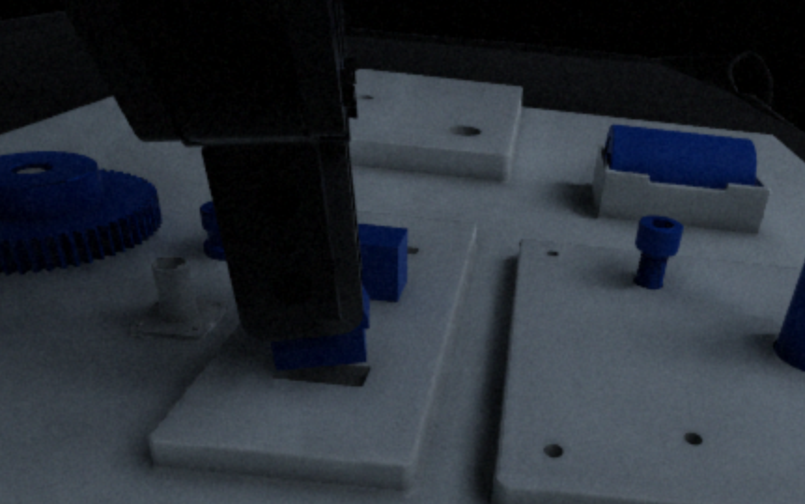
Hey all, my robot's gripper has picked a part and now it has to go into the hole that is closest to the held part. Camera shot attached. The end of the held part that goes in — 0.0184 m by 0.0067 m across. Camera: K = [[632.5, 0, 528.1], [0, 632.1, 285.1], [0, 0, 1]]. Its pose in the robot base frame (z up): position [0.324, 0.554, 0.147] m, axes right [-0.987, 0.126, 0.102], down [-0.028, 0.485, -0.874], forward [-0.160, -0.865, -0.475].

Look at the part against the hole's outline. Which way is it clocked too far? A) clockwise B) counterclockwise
B
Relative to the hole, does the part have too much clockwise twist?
No.
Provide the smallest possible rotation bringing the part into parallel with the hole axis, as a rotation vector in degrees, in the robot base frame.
[0, -4, 0]
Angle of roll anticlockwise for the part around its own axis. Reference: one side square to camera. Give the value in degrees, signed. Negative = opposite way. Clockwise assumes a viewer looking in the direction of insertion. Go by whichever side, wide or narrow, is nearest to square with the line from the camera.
-8
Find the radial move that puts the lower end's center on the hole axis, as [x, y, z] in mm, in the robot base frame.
[0.3, 0.0, 0.0]
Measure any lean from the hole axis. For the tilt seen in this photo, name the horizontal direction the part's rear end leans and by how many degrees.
Left, 4°
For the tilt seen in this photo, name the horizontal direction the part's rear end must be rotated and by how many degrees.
Right, 4°
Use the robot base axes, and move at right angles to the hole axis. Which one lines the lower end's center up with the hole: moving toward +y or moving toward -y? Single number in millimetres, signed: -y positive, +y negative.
0.0
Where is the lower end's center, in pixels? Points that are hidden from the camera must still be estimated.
x=322, y=357
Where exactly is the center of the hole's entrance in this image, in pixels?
x=322, y=372
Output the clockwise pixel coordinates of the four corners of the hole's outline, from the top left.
x=284, y=358, x=370, y=365, x=362, y=386, x=271, y=378
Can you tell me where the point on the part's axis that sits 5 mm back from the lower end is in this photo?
x=320, y=338
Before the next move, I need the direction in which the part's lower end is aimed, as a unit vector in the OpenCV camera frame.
[-0.04, 0.87, 0.49]
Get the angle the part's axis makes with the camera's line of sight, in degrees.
56°
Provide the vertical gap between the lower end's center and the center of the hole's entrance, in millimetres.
3.9 mm
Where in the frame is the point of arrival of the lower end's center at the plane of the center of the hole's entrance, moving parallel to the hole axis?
x=323, y=371
